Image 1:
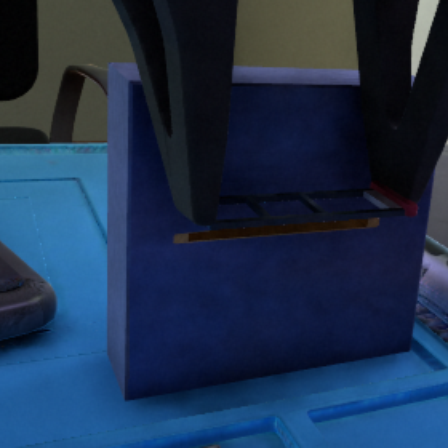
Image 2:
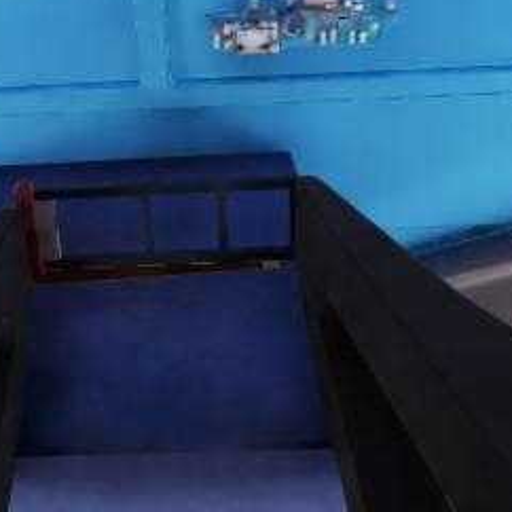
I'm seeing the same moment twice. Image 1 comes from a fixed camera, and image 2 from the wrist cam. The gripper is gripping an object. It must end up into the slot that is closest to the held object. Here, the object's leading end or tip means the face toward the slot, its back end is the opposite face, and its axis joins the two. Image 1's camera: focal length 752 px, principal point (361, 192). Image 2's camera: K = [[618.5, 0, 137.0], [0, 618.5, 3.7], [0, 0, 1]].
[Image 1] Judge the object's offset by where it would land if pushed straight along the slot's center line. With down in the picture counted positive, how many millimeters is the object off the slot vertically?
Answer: -12 mm
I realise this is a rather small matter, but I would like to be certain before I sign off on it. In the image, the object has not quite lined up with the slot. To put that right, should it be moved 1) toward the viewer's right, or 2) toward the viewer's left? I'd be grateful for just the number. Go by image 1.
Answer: 1
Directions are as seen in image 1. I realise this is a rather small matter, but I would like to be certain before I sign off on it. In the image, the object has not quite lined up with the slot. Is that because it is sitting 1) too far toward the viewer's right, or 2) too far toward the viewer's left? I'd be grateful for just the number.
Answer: 2
